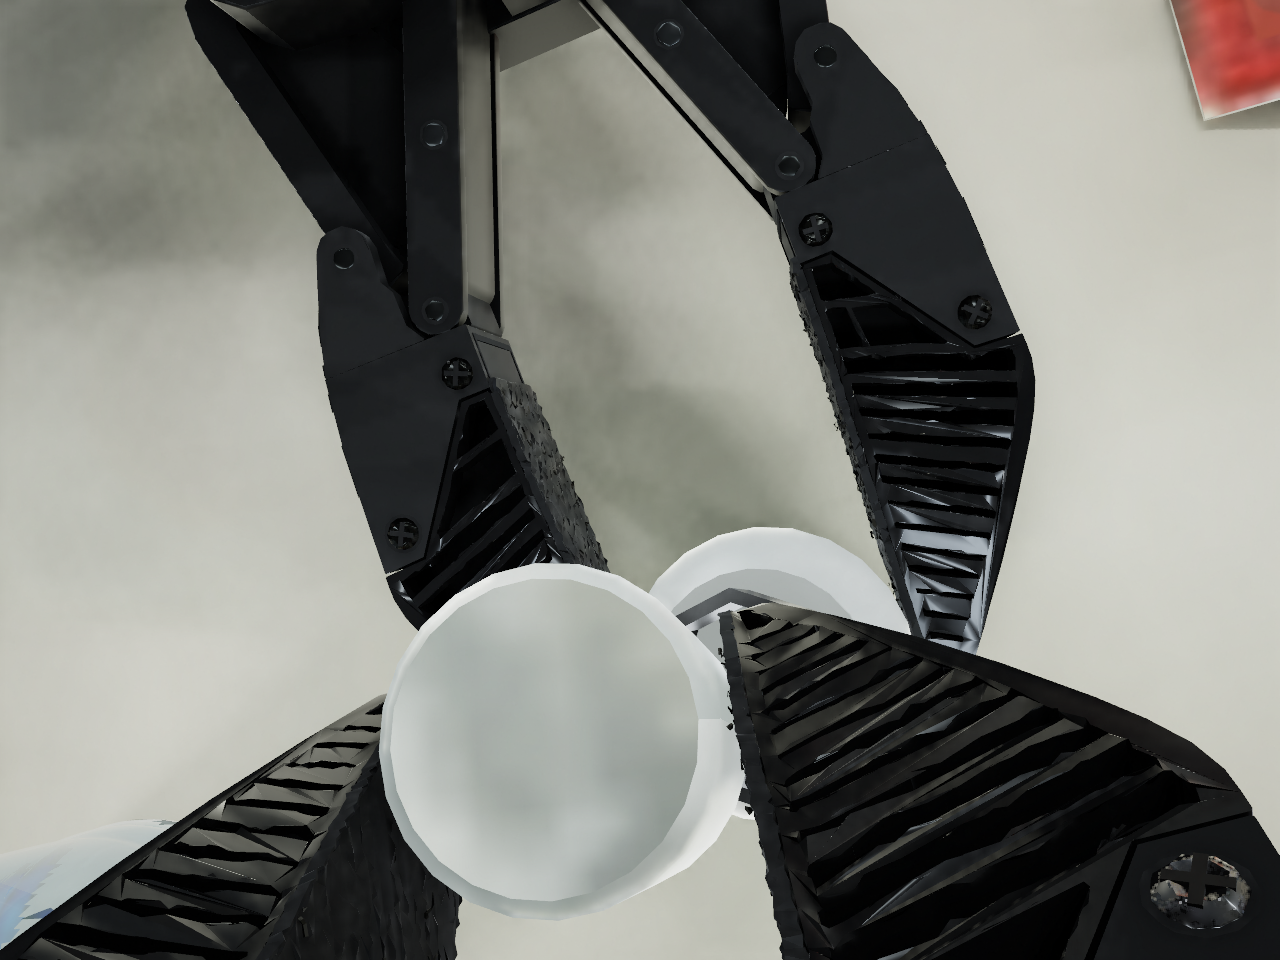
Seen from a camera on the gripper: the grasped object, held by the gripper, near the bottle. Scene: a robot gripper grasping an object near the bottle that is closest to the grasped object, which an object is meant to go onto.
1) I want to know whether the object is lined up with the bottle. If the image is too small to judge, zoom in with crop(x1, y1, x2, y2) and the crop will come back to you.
crop(150, 240, 870, 960)
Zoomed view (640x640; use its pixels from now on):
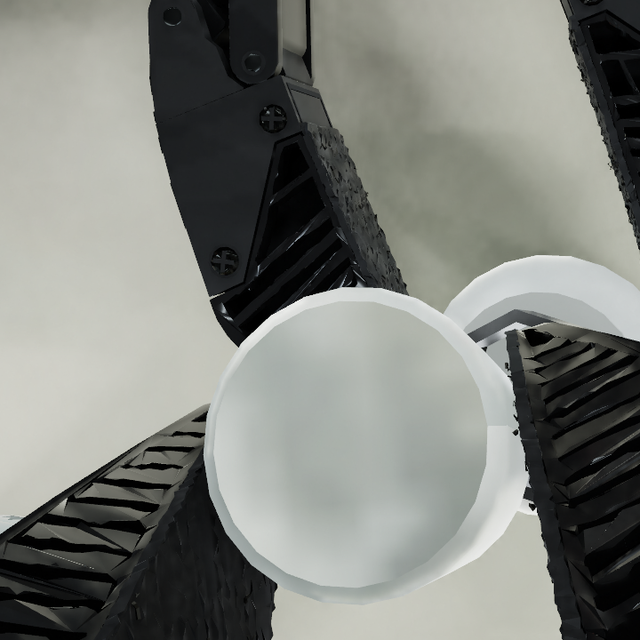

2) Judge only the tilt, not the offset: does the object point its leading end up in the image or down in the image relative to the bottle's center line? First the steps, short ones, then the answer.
Leading end at (406, 449)
20 mm back along its center line: (365, 442)
If it were straight, that would be at (362, 474)
The difference has a component of 31.4 px up in the image
At about 11.2 px/mm, that's 31.4 / 11.2 = 2.8 mm
Its back end leans asin(2.8 / 20) = 8° that way, so its leading end points down in the image
Final answer: Down

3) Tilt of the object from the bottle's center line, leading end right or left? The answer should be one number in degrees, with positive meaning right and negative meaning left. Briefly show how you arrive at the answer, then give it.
Leading end at (406, 449)
20 mm back along its center line: (365, 442)
If it were straight, that would be at (362, 474)
The difference has a component of 2.1 px right
At about 10.71 px/mm, that's 2.1 / 10.71 = 0.2 mm
Its back end leans asin(0.2 / 20) = 1° that way, so its leading end points left
Final answer: -1

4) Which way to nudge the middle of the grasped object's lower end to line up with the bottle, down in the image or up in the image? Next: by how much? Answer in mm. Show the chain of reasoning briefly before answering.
Leading end at (406, 449), bottle at (523, 404)
Gap along the axis ≈ 8.9 mm
Pushed straight on, it lands at (422, 441)
Its miss has a component of 38.7 px down in the image
Scale that way ≈ 8.77 px/mm
Offset = 38.7 / 8.77 = 4.4 mm
Final answer: 4.4 mm up

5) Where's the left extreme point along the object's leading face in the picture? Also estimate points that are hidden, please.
(286, 447)

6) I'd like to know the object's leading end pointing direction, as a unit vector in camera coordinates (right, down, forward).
[0.16, 0.24, 0.96]

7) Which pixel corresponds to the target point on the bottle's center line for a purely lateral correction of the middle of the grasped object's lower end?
(514, 409)
